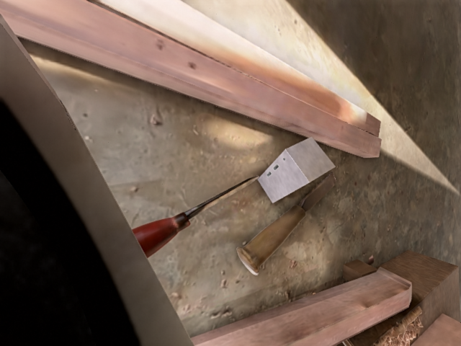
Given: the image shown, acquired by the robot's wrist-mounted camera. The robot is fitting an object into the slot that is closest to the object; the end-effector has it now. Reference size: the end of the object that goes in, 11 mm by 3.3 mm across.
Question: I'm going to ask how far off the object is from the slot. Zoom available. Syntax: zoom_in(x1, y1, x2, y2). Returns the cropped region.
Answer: zoom_in(210, 120, 310, 220)
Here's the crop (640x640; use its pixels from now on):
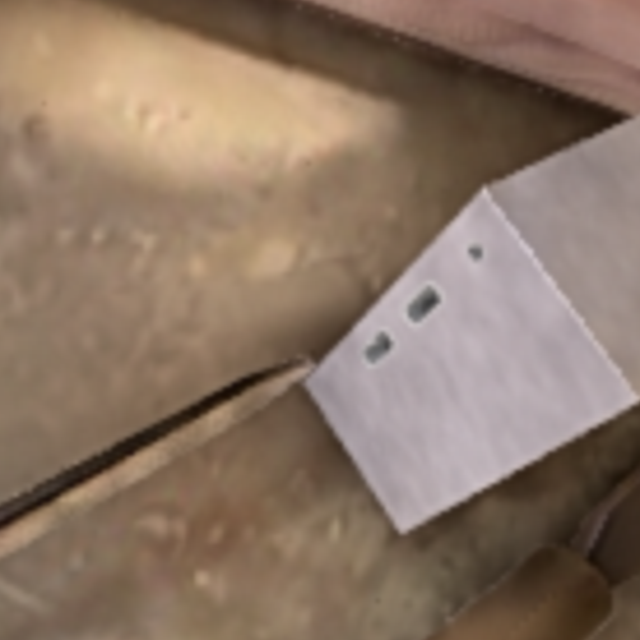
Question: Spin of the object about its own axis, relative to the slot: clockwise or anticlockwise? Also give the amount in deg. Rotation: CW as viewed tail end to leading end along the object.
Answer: Hard to tell from this view: probably between 6° anticlockwise and 37° anticlockwise. A closer look or another angle would help.
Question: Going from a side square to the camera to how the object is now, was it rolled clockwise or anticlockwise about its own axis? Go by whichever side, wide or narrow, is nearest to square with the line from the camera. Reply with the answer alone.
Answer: anticlockwise
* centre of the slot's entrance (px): (422, 304)
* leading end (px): (311, 361)
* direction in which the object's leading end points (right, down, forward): [0.84, -0.42, 0.34]
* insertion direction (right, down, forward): [0.85, -0.40, 0.35]
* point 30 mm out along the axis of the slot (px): (292, 370)
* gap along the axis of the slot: 25.8 mm
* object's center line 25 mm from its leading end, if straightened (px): (194, 420)
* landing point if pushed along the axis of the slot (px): (422, 304)
